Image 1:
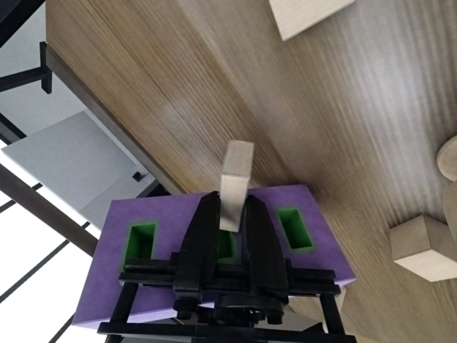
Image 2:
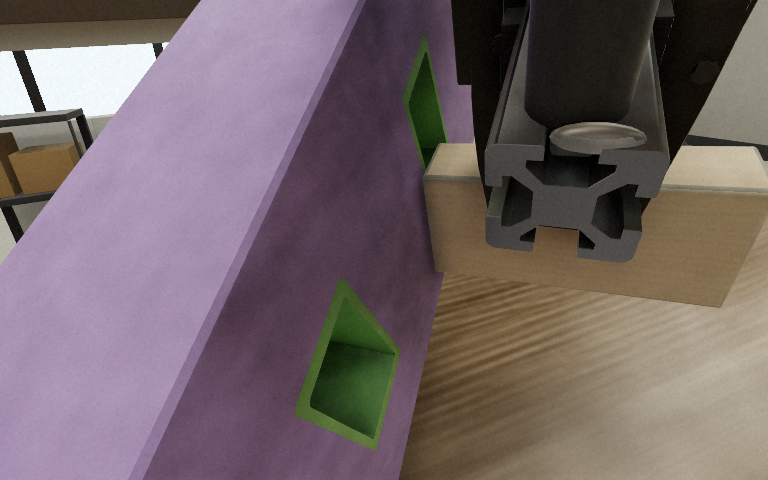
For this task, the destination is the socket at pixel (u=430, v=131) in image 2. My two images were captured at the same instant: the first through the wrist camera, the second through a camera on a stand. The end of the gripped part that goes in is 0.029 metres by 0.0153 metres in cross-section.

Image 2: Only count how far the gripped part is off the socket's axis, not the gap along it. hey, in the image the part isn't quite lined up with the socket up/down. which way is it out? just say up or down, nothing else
down
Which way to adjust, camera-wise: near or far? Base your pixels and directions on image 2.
Near.
